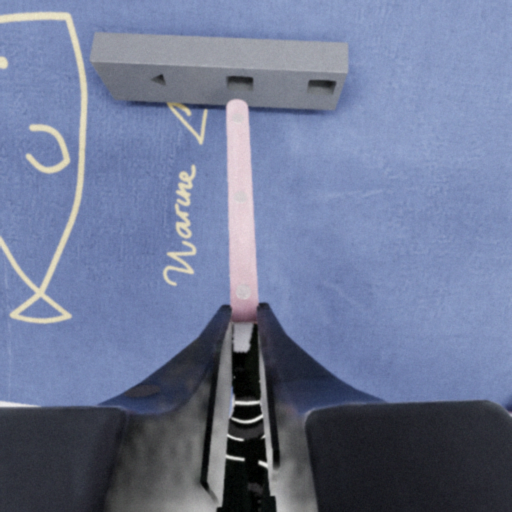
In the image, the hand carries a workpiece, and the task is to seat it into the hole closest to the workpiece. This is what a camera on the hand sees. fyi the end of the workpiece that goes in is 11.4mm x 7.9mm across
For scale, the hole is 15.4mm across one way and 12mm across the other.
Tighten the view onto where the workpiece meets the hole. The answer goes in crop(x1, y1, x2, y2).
crop(140, 0, 320, 180)
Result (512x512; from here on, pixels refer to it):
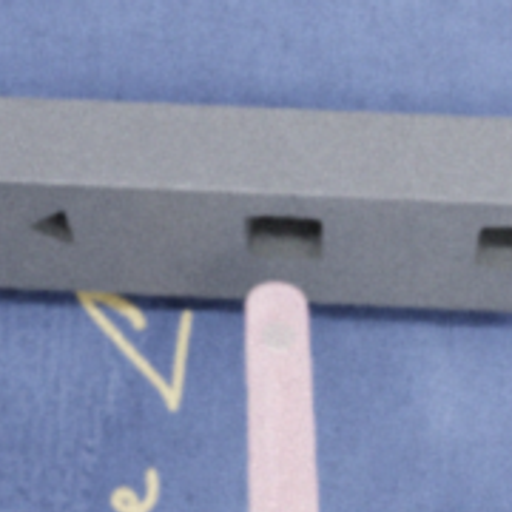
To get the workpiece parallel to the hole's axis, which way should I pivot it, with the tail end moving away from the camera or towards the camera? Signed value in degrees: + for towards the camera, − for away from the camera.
-8
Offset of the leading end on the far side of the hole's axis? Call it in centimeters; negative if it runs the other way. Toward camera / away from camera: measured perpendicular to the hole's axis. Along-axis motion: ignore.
-0.8
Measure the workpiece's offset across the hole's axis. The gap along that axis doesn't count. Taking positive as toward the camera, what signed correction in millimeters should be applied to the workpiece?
-8 mm
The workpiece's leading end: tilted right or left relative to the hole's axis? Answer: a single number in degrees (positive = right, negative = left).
-5
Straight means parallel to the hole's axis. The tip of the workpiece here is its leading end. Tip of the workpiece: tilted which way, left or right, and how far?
5° to the left
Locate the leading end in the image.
(275, 296)
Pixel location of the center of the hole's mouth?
(284, 238)
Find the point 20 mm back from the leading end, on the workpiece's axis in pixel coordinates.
(278, 382)
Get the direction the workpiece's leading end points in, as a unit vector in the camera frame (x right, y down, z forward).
[-0.05, -0.94, 0.34]
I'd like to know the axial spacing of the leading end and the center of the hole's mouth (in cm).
1.9
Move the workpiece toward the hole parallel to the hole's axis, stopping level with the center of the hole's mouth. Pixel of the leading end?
(283, 207)
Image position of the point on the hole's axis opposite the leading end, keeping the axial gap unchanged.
(277, 323)
